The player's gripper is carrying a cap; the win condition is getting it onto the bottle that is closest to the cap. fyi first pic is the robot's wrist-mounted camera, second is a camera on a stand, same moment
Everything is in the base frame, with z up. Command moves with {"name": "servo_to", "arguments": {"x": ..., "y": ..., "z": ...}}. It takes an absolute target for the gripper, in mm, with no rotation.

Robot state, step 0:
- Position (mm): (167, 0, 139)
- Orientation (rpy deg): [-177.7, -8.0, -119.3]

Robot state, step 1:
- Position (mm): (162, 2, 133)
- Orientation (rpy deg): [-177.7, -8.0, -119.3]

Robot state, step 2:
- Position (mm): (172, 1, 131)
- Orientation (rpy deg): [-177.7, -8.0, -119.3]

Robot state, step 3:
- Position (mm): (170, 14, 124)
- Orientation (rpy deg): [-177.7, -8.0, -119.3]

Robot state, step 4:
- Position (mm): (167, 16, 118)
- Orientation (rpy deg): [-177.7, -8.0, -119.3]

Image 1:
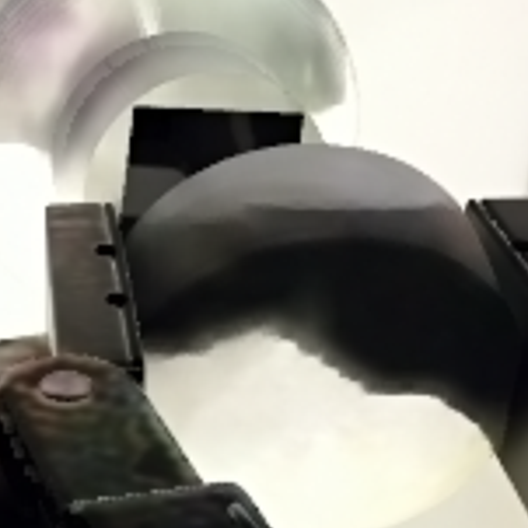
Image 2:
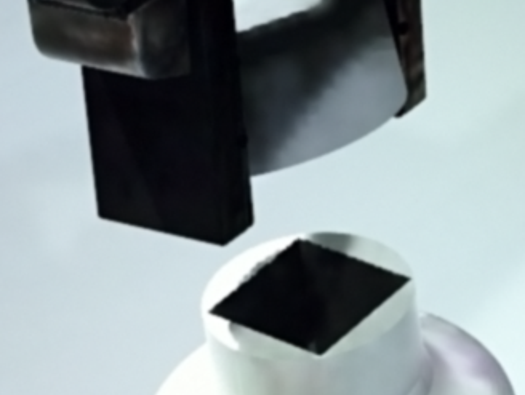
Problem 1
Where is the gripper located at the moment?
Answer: (167, 16, 118)

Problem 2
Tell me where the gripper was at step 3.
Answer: (170, 14, 124)

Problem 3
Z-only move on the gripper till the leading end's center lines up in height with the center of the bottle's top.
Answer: {"name": "servo_to", "arguments": {"x": 167, "y": 16, "z": 89}}

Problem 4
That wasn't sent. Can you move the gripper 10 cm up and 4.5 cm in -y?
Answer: {"name": "servo_to", "arguments": {"x": 167, "y": -29, "z": 218}}
